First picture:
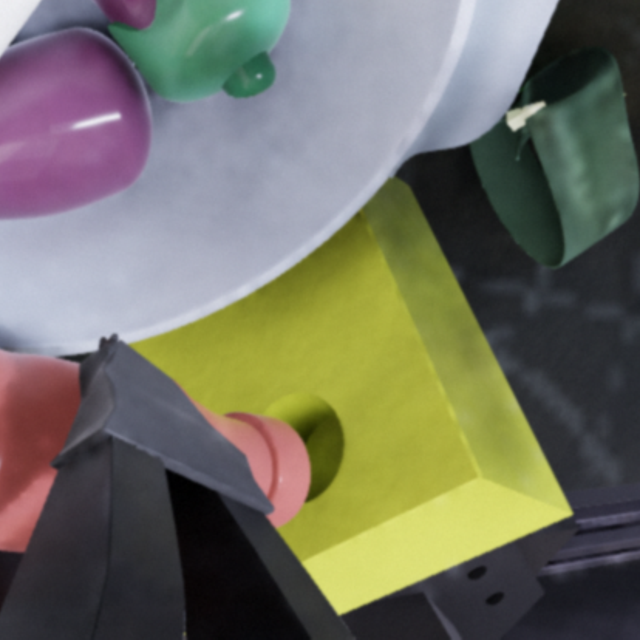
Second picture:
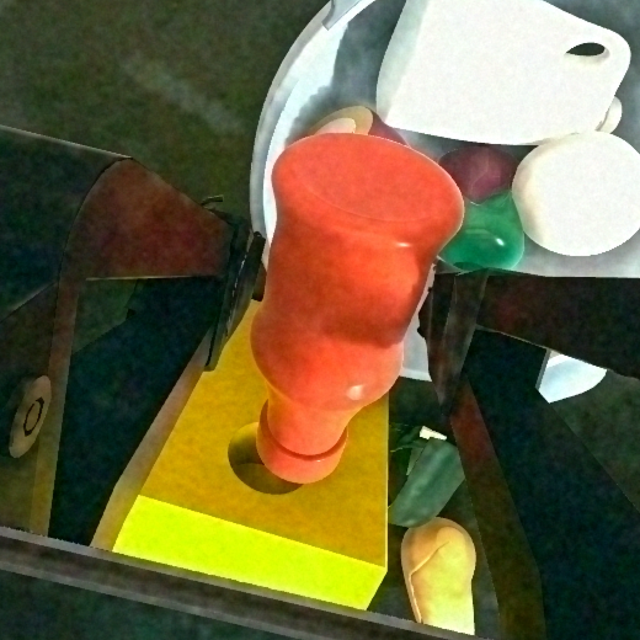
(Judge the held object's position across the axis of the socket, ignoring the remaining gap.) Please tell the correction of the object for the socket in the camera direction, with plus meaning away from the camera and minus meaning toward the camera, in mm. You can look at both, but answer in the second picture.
+11 mm
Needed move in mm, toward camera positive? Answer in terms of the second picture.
-11 mm
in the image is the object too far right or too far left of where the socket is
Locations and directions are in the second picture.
too far right
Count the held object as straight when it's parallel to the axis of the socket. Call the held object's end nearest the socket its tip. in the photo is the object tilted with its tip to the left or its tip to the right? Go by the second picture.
right
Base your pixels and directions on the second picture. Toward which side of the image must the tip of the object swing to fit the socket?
Left
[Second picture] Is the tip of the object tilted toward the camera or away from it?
away
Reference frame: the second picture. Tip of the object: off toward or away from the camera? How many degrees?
Away, 8°
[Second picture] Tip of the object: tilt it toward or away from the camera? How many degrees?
Toward, 8°
